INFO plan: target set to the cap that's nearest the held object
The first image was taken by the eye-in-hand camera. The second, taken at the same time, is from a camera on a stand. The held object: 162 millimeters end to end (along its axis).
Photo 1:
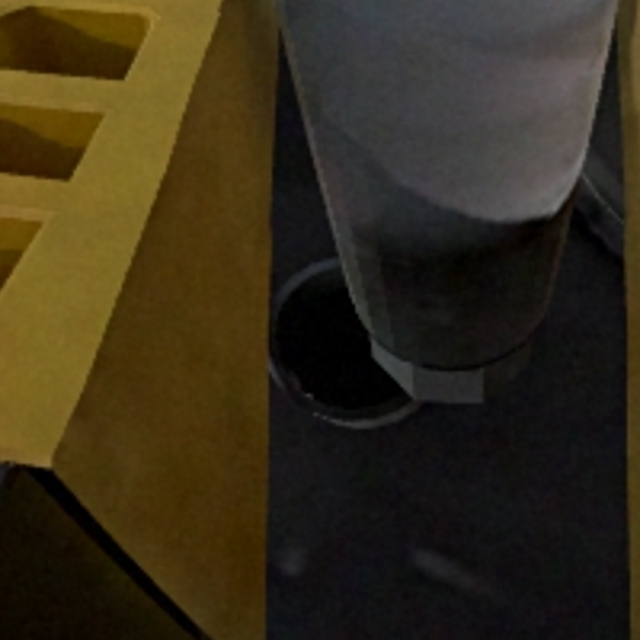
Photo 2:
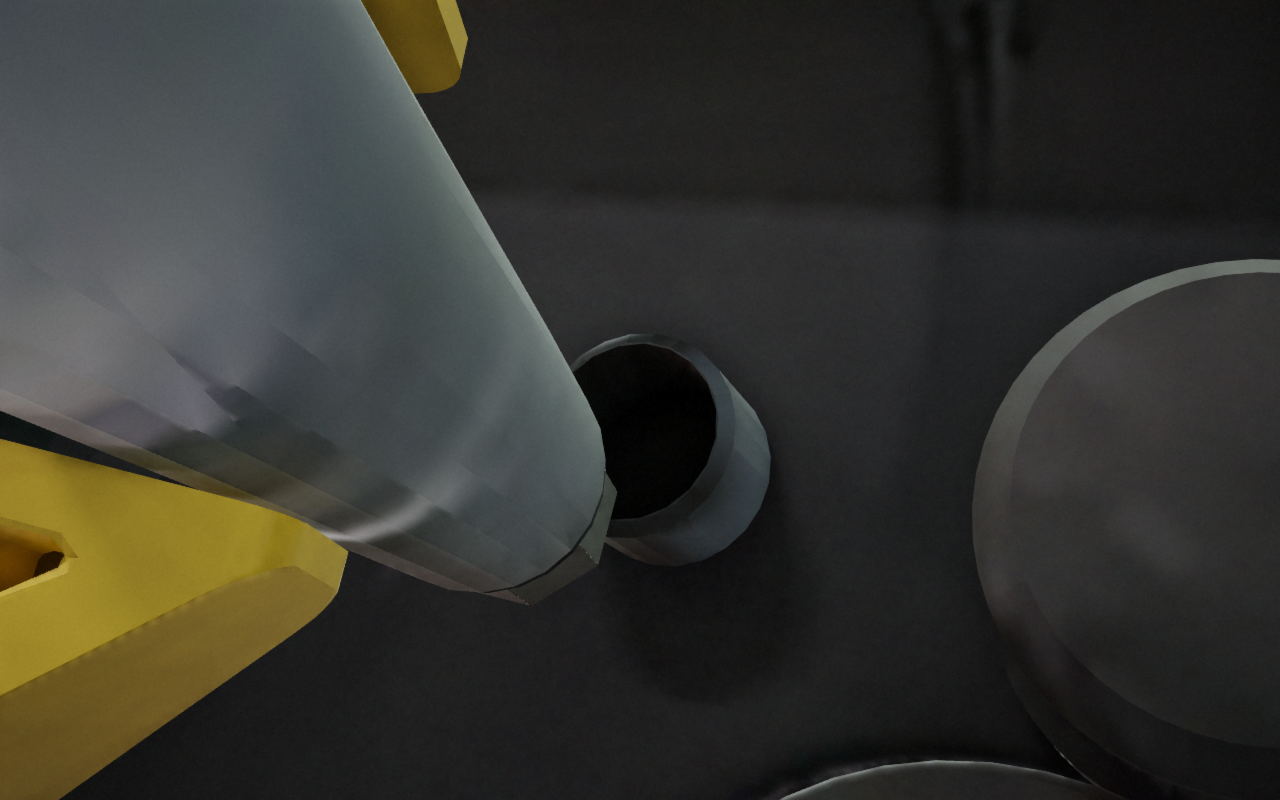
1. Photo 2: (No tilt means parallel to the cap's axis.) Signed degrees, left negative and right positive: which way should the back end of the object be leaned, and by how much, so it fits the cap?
-13.4°
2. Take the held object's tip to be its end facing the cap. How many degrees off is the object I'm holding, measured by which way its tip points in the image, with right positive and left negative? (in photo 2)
-13.4°
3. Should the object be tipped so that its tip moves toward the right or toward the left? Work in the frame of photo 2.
Its tip should move toward the right.
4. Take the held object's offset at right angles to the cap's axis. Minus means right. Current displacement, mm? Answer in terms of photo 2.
5.1 mm
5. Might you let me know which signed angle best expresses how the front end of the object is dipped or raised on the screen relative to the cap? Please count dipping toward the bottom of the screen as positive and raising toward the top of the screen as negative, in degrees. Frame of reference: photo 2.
-3.2°
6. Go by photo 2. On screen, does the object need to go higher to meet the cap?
Yes
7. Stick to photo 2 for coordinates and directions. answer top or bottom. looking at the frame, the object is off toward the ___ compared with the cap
bottom
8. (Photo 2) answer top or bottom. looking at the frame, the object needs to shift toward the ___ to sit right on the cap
top
